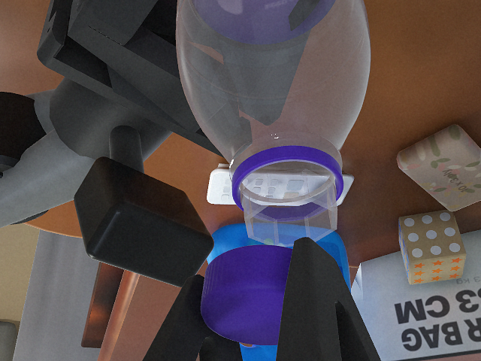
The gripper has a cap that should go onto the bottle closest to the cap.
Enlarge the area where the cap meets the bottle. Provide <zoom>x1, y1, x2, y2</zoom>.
<zoom>90, 71, 380, 361</zoom>
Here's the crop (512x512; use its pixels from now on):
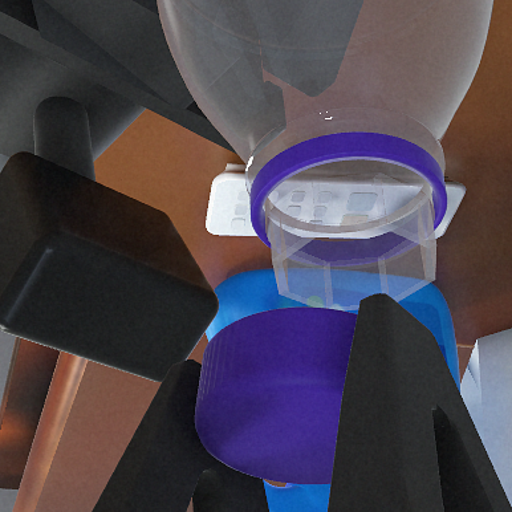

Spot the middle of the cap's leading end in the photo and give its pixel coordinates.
[307, 365]

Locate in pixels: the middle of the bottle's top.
[355, 270]

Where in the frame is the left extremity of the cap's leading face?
[203, 367]

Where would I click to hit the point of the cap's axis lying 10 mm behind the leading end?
[306, 431]

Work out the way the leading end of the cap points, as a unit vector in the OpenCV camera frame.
[0.04, -0.75, 0.66]

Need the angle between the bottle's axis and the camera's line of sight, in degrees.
58.8 deg

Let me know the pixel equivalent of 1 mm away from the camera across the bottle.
3.7

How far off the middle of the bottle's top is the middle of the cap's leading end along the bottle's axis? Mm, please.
11.4 mm

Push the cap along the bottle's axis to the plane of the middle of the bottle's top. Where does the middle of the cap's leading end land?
[302, 295]

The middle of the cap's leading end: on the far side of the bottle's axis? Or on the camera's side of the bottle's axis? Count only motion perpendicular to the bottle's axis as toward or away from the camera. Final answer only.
Far side

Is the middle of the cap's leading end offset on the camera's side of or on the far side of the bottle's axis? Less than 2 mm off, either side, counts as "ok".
Far side

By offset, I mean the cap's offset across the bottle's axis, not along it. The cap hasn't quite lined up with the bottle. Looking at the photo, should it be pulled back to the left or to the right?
It should be pulled back to the right.

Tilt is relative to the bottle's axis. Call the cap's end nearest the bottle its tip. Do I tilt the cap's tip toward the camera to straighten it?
Yes.

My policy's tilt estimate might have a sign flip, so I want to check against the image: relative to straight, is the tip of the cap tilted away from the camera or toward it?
The tip is tilted away from the camera.

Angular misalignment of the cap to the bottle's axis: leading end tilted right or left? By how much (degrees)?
Right, 4.3 deg

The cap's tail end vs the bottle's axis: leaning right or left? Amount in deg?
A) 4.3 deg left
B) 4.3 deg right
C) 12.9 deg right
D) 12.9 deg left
A
